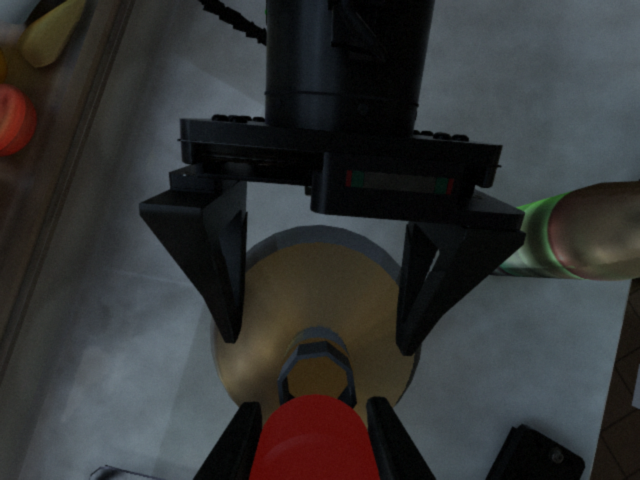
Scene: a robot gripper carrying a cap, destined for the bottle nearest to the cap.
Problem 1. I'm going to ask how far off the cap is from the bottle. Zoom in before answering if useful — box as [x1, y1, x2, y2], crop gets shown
[210, 270, 420, 480]
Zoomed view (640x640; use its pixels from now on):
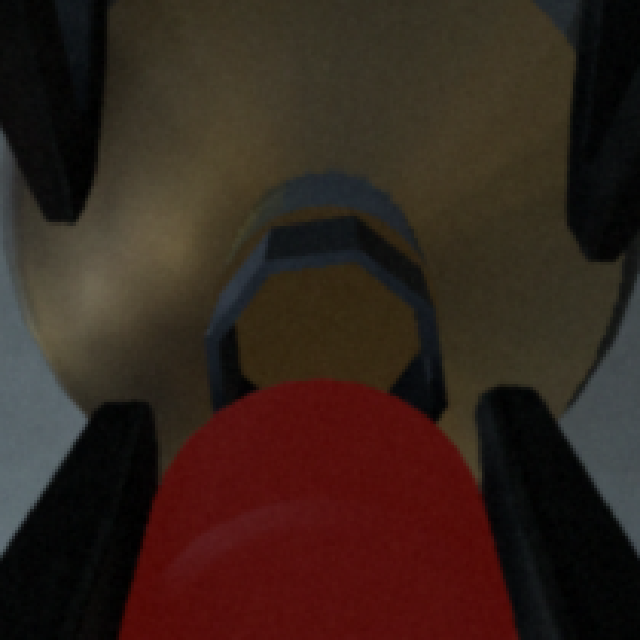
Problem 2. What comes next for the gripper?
Swing the cap's rear end 5 degrees nearer to the camera, pivoting on its leading end. Shift the cap 11.0 mm nearer to the camera. Then guide it straight on.
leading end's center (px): [318, 536]
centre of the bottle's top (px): [326, 373]
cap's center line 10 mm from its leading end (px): [318, 611]
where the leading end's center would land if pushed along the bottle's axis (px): [318, 481]
